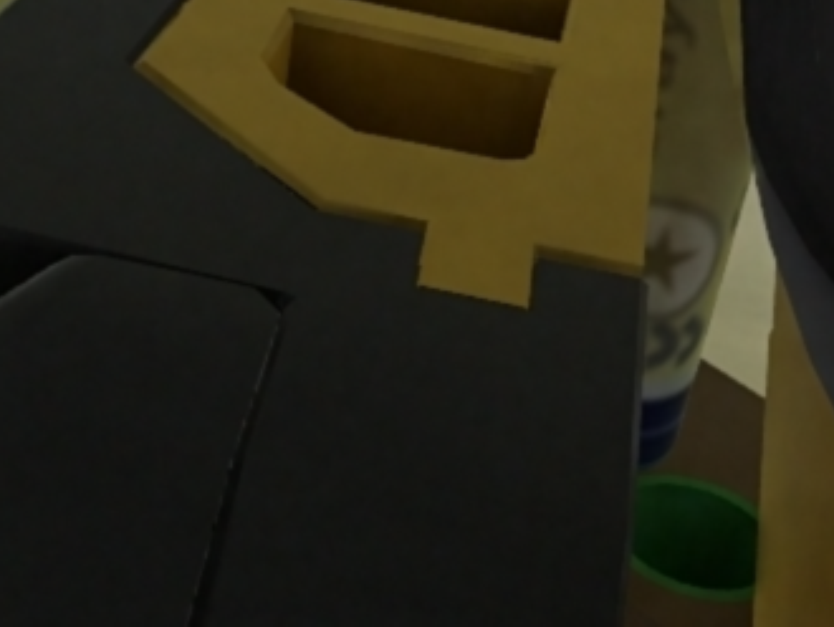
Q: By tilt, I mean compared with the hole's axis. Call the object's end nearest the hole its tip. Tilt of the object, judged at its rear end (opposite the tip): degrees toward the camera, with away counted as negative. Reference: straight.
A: 8°
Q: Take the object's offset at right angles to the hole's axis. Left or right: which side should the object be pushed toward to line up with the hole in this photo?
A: right
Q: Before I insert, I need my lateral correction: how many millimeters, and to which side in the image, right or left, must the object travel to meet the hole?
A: 8.0 mm, right
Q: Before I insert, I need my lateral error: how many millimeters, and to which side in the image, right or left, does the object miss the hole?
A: 8.0 mm, left
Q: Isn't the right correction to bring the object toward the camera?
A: Yes
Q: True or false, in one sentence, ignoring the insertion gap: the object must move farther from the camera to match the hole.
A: False, it must not move farther from the camera.
